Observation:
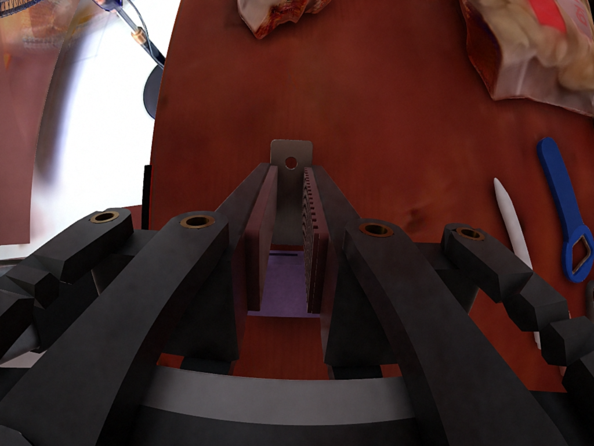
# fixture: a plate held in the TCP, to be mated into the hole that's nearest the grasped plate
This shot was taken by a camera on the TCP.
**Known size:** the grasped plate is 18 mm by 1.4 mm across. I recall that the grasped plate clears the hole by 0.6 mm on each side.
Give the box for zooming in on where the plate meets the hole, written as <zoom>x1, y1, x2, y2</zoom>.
<zoom>180, 130, 350, 300</zoom>
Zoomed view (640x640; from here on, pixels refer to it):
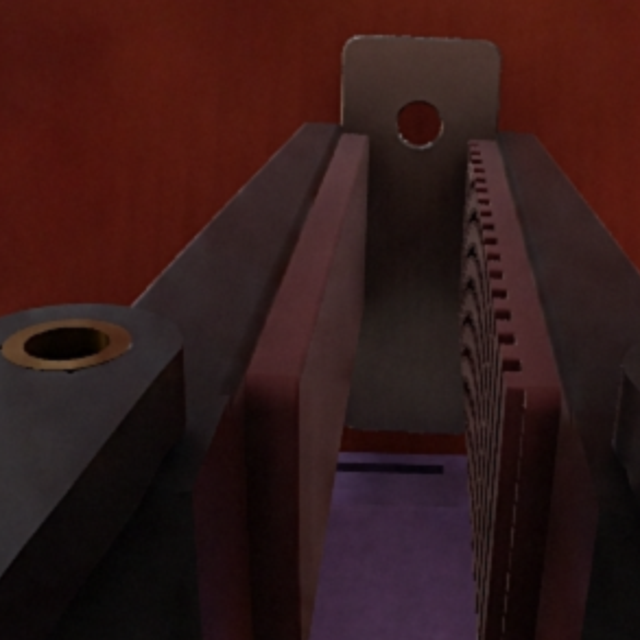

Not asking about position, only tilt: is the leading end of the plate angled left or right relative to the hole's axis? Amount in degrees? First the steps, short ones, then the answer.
Leading end at (407, 431)
30 mm back along its center line: (416, 192)
If it were straight, that would be at (412, 192)
The difference has a component of 4.2 px right
At about 8.63 px/mm, that's 4.2 / 8.63 = 0.5 mm
Its tail end leans asin(0.5 / 30) = 1° that way, so its leading end points left
=> left, 1 degree

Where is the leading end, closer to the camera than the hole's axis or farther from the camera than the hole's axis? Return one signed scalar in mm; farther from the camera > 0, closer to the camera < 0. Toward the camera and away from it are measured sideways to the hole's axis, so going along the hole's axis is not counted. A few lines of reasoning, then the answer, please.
Leading end at (407, 431), hole at (365, 467)
Gap along the axis ≈ 3.8 mm
Pushed straight in, it lands at (406, 459)
Its miss has a component of 9.1 px farther from the camera
Scale that way ≈ 3.38 px/mm
Offset = 9.1 / 3.38 = 2.7 mm
=> 2.7

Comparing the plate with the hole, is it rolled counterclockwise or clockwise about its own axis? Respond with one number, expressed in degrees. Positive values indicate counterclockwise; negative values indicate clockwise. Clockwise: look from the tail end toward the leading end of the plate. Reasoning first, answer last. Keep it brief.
Across its leading end, its midline runs from (337, 427) to (477, 434)
Matched to the hole, that would run from (337, 428) to (477, 434)
So it's rolled about 1° clockwise
=> -1

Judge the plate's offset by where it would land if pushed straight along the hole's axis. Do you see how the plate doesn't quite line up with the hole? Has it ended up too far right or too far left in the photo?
It's ended up too far right.

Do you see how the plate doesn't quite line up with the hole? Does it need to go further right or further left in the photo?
It needs to go further left.
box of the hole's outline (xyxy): [286, 460, 444, 474]
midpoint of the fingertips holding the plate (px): (414, 231)
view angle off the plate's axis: 67 degrees
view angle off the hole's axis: 65 degrees
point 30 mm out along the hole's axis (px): (367, 228)
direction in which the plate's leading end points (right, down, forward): [-0.04, 0.94, 0.32]
